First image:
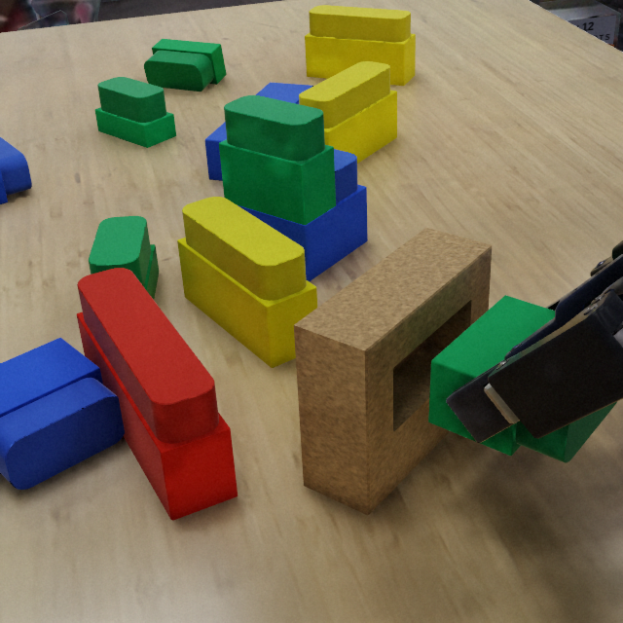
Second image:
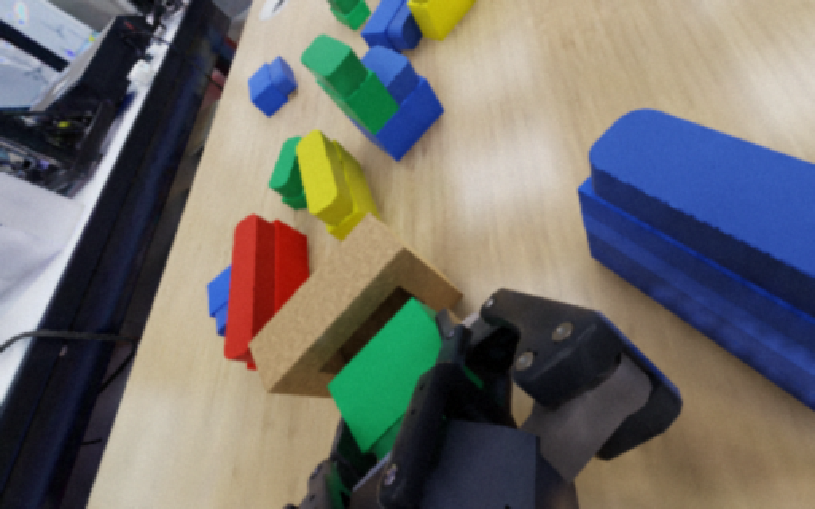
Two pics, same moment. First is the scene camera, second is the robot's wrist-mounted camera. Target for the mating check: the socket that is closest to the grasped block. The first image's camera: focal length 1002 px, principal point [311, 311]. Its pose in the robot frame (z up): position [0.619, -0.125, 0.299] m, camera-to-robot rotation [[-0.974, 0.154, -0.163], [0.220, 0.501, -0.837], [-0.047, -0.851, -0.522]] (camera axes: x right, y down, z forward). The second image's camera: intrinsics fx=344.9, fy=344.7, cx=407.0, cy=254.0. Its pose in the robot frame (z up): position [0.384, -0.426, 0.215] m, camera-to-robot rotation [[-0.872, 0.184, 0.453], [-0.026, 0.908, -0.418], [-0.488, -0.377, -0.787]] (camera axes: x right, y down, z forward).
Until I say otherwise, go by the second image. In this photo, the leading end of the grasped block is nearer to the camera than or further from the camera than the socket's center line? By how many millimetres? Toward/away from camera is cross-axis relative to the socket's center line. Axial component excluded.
7.9 mm nearer
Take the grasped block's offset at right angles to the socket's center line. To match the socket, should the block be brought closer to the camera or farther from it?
Farther
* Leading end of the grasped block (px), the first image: [468, 356]
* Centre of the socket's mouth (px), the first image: [433, 363]
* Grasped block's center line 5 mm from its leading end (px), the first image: [478, 360]
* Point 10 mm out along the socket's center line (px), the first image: [453, 370]
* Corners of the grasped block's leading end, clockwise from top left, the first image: [431, 360], [505, 294], [500, 353], [428, 423]
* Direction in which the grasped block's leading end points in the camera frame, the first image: [-0.80, -0.30, 0.52]
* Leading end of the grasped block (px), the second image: [385, 347]
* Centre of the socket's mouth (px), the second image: [374, 335]
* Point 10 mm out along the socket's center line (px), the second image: [383, 347]
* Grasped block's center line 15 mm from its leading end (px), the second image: [400, 368]
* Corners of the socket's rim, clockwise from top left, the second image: [398, 285], [425, 302], [354, 377], [317, 371]
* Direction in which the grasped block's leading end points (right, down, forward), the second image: [-0.55, -0.58, 0.60]
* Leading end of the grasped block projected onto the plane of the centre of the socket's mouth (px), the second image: [371, 328]
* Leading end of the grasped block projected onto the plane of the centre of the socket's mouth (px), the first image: [438, 346]
